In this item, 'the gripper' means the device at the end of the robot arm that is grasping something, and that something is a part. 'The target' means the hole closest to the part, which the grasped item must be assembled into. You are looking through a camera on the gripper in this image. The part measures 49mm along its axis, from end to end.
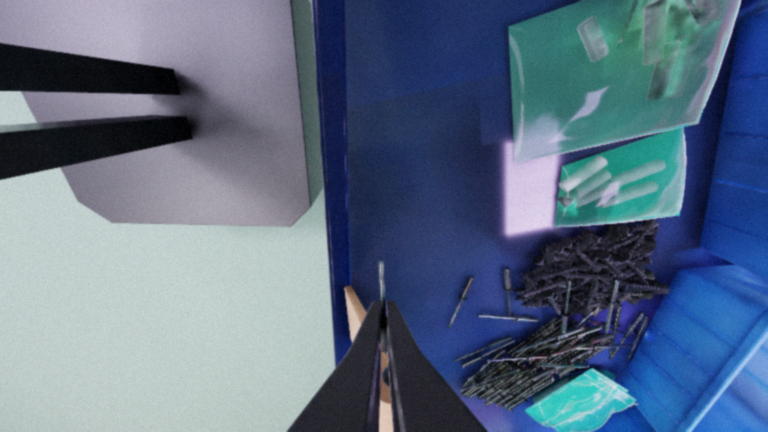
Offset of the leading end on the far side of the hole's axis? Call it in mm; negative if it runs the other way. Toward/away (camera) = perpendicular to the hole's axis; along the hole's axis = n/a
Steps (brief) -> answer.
Leading end at [385, 351], hole at [393, 375]
Gap along the axis ≈ 11.1 mm
Pushed straight in, it lands at [386, 368]
Its miss has a component of 7.9 px further from the camera
Scale that way ≈ 2.15 px/mm
Offset = 7.9 / 2.15 = 3.7 mm
So: 3.7
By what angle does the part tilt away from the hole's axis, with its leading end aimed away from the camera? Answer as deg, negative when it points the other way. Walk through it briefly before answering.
If it were straight, the part would be seen about 36° from end-on
It's seen about 37° from end-on
Its rear end leans 37 - 36 = 1° further from the camera, so its leading end points nearer to the camera
So: -1
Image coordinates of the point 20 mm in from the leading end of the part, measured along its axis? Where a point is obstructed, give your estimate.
[383, 319]
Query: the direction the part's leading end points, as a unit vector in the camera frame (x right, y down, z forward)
[0.04, 0.91, 0.42]
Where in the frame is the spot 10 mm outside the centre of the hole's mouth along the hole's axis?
[392, 361]
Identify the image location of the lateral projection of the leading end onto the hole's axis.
[392, 359]
